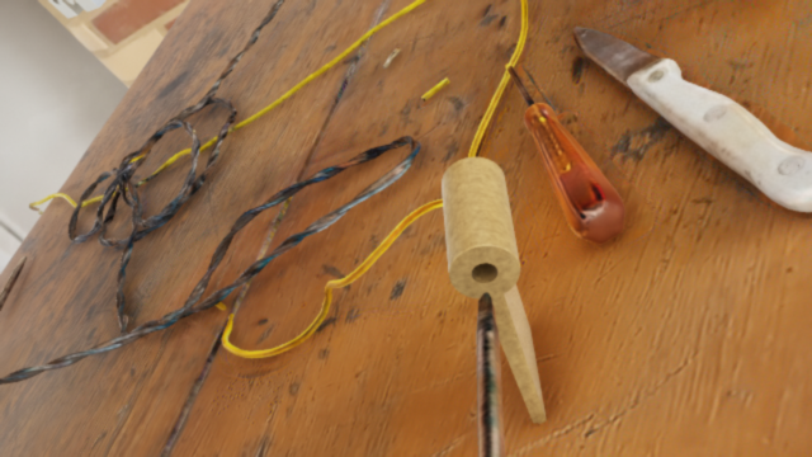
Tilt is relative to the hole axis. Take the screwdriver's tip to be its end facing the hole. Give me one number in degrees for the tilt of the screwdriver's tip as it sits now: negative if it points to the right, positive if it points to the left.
-3°
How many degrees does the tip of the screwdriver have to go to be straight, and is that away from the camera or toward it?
10°, toward the camera
